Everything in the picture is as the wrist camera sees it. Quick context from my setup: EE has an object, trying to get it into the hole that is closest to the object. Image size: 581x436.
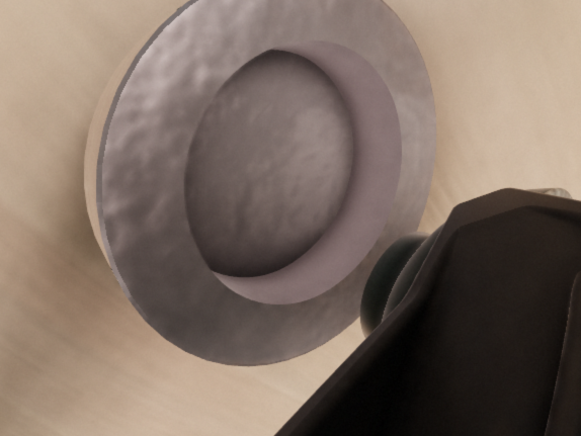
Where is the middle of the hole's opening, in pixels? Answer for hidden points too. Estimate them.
(314, 176)
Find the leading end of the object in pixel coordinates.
(405, 291)
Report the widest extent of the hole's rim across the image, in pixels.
269
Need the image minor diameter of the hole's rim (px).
210
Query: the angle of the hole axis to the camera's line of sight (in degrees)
39
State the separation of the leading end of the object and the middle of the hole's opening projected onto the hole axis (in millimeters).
17.0
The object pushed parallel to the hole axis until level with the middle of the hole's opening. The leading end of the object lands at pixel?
(361, 271)
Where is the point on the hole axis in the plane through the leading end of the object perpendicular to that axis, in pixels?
(363, 189)
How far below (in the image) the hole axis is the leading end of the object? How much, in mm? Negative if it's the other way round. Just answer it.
19.0
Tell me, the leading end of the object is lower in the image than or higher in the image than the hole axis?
lower
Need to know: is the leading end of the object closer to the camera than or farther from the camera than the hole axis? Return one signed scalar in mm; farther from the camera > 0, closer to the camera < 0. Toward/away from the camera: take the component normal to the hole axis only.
29.6
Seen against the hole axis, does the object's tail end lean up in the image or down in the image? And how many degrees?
1 deg down
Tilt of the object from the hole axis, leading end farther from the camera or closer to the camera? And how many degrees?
0 deg
